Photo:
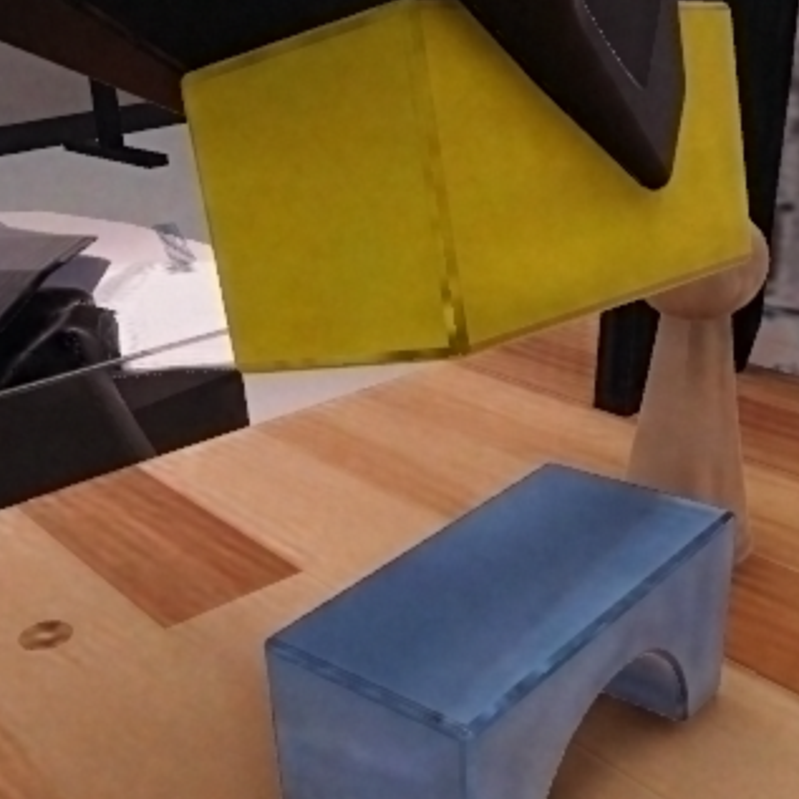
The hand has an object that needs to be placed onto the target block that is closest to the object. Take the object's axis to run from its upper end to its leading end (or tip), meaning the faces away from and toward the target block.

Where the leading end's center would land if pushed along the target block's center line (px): (515, 571)
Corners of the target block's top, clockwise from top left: (255, 639), (547, 457), (744, 508), (469, 737)
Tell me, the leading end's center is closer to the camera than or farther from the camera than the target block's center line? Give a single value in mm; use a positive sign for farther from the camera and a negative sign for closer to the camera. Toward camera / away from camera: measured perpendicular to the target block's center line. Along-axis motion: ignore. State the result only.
0
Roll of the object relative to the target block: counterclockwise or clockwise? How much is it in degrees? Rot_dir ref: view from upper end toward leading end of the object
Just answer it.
Counterclockwise, 1.6°
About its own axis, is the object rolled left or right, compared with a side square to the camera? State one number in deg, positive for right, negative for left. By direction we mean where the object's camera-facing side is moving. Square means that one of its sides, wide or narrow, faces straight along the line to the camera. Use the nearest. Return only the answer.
-34.3
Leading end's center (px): (515, 314)
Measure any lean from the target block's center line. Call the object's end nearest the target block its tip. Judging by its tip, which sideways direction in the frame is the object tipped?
Right
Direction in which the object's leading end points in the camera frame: [0.18, 0.95, 0.24]
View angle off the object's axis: 84.4°
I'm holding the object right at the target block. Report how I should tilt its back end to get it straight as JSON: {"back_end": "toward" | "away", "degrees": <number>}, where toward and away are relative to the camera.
{"back_end": "toward", "degrees": 11.8}
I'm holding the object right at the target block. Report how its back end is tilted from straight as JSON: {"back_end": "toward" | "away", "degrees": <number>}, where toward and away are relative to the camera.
{"back_end": "away", "degrees": 11.8}
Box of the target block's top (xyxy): [255, 457, 744, 737]
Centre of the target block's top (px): (515, 569)
